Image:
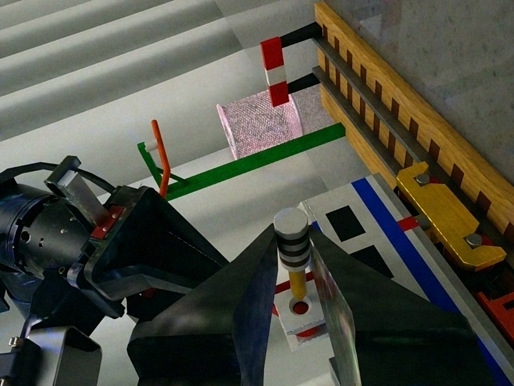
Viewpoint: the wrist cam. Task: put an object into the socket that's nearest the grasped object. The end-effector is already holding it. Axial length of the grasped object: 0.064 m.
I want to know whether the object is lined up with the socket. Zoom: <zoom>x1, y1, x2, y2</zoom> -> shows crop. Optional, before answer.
<zoom>250, 240, 350, 340</zoom>
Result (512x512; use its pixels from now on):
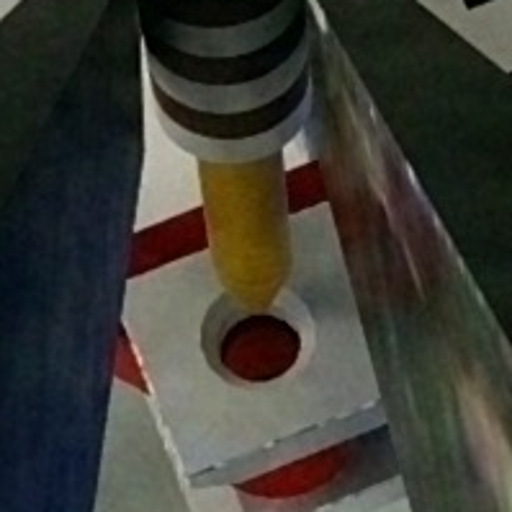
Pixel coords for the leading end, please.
(256, 299)
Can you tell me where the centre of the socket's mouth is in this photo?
(256, 336)
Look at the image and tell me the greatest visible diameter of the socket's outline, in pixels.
101
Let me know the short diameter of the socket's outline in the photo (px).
93
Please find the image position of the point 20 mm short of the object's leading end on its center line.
(244, 191)
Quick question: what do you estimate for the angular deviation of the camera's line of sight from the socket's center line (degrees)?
25
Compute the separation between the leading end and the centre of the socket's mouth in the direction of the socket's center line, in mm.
2.6
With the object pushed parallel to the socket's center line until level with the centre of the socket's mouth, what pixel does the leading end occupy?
(258, 311)
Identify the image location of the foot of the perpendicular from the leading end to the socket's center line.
(254, 324)
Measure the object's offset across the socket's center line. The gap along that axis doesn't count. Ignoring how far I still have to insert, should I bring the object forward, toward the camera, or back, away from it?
I should bring it forward.
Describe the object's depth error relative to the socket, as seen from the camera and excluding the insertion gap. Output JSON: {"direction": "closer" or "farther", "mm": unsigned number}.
{"direction": "farther", "mm": 2.6}
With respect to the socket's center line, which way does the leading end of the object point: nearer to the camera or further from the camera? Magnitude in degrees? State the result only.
3° nearer
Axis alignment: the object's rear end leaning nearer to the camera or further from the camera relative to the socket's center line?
Further
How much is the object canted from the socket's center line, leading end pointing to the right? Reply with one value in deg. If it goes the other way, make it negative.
-1
